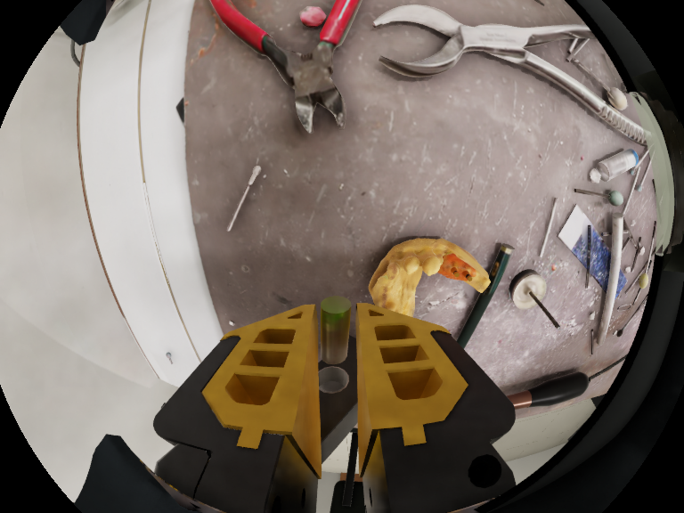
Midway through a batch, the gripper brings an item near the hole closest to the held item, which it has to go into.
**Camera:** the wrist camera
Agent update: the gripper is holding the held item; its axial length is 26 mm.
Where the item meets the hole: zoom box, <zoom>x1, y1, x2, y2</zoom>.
<zoom>240, 290, 390, 440</zoom>
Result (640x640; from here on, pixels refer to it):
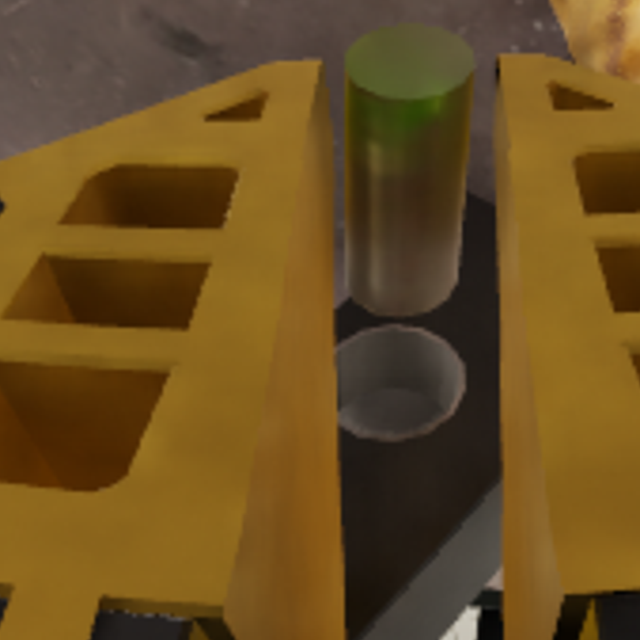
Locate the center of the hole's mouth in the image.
(391, 380)
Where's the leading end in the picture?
(401, 275)
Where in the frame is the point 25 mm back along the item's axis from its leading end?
(407, 73)
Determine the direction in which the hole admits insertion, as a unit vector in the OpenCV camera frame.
[-0.04, 0.91, 0.41]
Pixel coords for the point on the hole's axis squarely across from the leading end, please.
(394, 243)
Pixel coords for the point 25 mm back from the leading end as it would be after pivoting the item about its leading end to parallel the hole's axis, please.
(406, 76)
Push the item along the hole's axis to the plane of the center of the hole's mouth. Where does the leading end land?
(397, 410)
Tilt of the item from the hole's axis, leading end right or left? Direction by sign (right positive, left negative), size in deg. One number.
0
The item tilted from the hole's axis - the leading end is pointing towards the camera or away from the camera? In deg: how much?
Towards, 1°
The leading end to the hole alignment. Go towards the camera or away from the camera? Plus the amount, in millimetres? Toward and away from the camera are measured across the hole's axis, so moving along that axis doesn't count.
Away, 5 mm
